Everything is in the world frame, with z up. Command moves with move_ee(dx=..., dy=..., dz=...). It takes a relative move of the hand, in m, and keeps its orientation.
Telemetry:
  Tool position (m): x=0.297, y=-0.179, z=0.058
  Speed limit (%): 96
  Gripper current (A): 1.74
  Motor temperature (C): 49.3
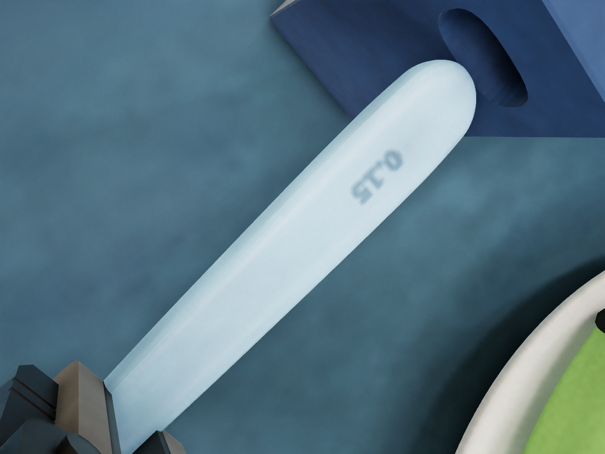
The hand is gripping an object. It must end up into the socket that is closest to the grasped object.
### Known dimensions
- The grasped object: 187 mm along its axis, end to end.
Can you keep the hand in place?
move_ee(dx=0.000, dy=0.000, dz=0.000)
